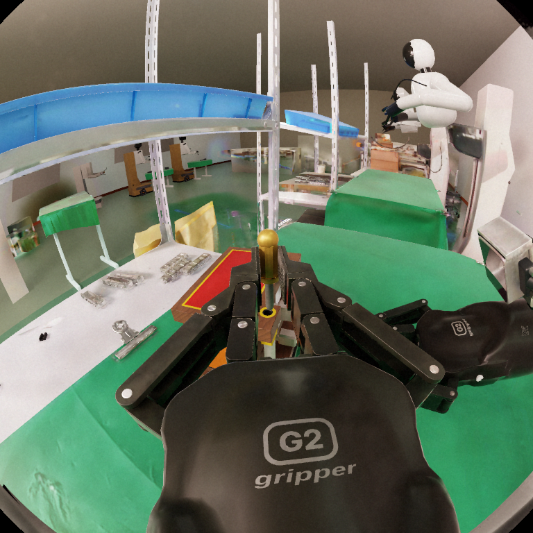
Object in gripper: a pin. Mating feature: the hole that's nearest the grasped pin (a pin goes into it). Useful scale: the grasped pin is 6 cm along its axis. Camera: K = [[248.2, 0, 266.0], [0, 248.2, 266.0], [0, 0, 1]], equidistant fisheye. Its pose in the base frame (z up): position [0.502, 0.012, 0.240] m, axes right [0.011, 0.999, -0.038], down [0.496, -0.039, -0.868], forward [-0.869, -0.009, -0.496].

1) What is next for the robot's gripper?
Tilt the pin's rear end 7 deg toward the camera, pivoting on its bottom. Move the pin 1.7 mm left and 6.7 mm away from the camera. Then slide it straight in.
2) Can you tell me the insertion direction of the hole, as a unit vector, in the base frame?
[0.00, 0.00, -1.00]
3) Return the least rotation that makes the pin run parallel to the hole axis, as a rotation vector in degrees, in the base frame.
[1, 7, 0]
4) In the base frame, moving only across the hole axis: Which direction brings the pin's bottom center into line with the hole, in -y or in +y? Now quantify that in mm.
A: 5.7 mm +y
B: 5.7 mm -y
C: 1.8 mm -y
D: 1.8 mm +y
C
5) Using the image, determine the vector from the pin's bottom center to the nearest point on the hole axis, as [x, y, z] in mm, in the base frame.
[-6.6, -1.8, 0.0]
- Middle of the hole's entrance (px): [267, 312]
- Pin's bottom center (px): [269, 309]
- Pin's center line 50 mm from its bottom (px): [268, 243]
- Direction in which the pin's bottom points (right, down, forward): [0.03, 0.92, 0.39]
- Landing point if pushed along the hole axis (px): [270, 317]
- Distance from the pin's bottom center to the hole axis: 6.9 mm
